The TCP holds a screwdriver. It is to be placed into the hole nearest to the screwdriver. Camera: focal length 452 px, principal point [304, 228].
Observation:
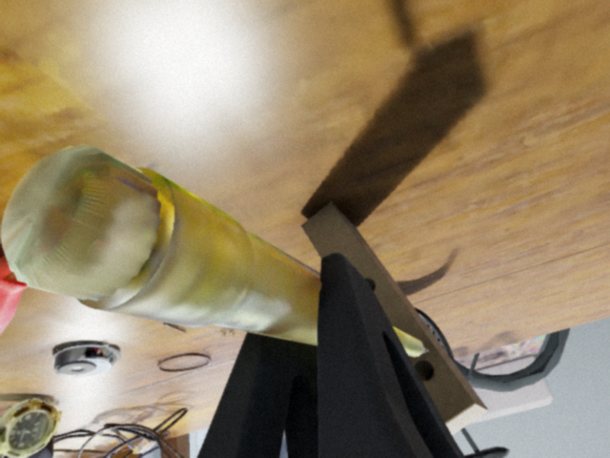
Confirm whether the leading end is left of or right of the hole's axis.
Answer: Right

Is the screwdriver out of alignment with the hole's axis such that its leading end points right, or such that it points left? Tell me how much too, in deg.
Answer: Left, 1 degree

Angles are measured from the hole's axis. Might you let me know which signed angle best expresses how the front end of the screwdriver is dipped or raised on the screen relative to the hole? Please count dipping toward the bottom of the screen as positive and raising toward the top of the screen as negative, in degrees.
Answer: -5°

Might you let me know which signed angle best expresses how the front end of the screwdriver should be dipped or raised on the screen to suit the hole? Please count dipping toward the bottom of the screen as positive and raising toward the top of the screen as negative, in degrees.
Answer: +5°

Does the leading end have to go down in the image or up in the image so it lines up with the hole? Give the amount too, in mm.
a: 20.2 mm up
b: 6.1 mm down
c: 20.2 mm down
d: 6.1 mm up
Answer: b

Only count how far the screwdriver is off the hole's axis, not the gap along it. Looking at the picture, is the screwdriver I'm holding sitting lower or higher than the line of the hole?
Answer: higher
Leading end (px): [425, 351]
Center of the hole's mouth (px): [423, 370]
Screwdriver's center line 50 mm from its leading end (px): [382, 335]
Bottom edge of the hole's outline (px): [424, 381]
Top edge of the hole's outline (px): [422, 360]
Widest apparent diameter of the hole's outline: 21 px
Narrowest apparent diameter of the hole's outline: 20 px
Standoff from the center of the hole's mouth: 1.4 mm
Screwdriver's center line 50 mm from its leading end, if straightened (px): [377, 318]
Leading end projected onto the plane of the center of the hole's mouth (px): [426, 352]
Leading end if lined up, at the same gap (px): [422, 370]
